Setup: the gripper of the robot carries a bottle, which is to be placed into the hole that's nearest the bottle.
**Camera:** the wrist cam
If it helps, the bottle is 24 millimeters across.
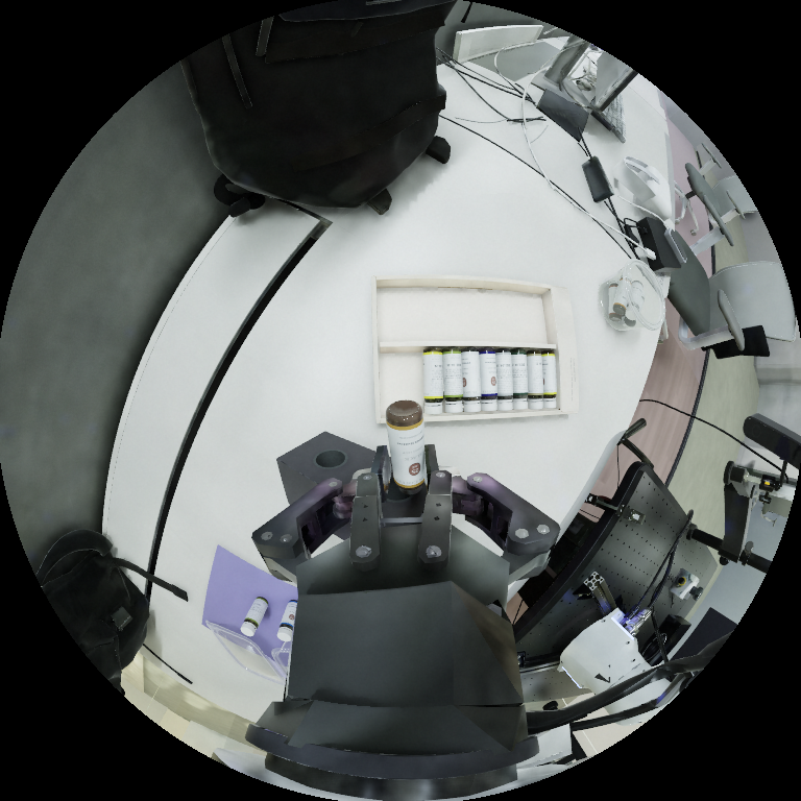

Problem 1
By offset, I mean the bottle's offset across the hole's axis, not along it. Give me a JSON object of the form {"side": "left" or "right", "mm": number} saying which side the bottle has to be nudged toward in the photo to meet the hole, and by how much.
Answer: {"side": "left", "mm": 10.8}
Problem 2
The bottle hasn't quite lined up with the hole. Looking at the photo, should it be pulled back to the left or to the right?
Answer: It should be pulled back to the left.
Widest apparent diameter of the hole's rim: 35 px
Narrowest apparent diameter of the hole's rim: 23 px
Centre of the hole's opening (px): x=396, y=488
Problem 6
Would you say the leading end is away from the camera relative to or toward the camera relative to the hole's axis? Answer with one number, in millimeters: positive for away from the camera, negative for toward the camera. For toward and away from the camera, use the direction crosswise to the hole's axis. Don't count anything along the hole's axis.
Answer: 0.8
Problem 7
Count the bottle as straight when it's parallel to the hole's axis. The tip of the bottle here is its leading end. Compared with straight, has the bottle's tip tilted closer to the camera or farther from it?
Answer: Farther from the camera.
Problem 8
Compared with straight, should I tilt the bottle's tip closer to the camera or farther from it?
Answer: Closer to the camera.
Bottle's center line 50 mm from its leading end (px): x=406, y=435
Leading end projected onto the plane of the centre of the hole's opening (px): x=410, y=488
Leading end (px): x=410, y=485
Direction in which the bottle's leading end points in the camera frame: [0.08, 0.85, 0.51]
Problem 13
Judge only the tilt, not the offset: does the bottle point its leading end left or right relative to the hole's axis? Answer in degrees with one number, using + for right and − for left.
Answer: 5.1
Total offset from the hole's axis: 10.8 mm
